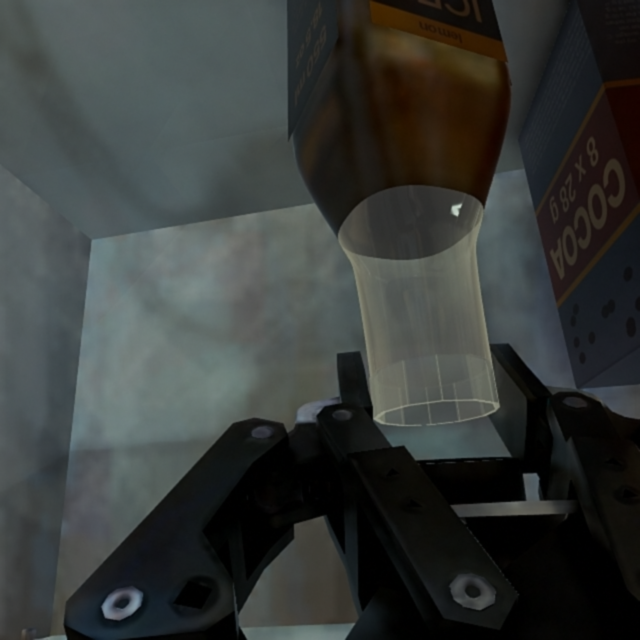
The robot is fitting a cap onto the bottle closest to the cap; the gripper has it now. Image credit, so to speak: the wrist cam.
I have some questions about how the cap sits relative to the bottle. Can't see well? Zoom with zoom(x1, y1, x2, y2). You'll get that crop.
zoom(340, 330, 610, 600)
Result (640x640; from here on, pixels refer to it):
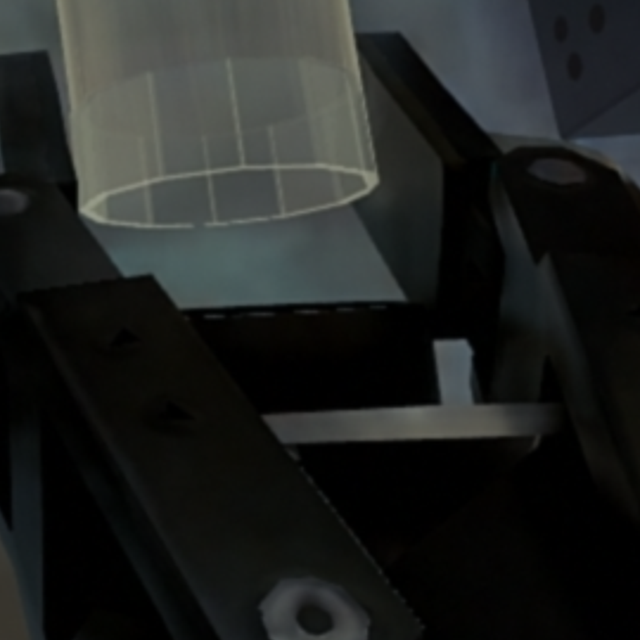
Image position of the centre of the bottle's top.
[227, 199]
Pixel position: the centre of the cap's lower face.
[238, 308]
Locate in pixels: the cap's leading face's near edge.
[237, 315]
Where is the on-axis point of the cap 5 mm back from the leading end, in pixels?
[242, 354]
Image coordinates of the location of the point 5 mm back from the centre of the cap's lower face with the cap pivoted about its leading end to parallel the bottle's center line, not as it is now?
[244, 354]
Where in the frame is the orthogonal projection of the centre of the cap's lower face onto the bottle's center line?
[242, 310]
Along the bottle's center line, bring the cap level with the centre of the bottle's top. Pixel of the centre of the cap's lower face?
[223, 196]
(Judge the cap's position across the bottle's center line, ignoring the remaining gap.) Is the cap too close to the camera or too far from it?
Too close
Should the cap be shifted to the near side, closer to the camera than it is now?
No
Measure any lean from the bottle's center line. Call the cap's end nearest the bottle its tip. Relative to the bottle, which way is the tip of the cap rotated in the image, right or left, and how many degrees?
Right, 2 degrees
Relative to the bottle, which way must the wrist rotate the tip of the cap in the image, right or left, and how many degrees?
Left, 2 degrees
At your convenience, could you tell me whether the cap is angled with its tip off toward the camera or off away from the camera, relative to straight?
Toward
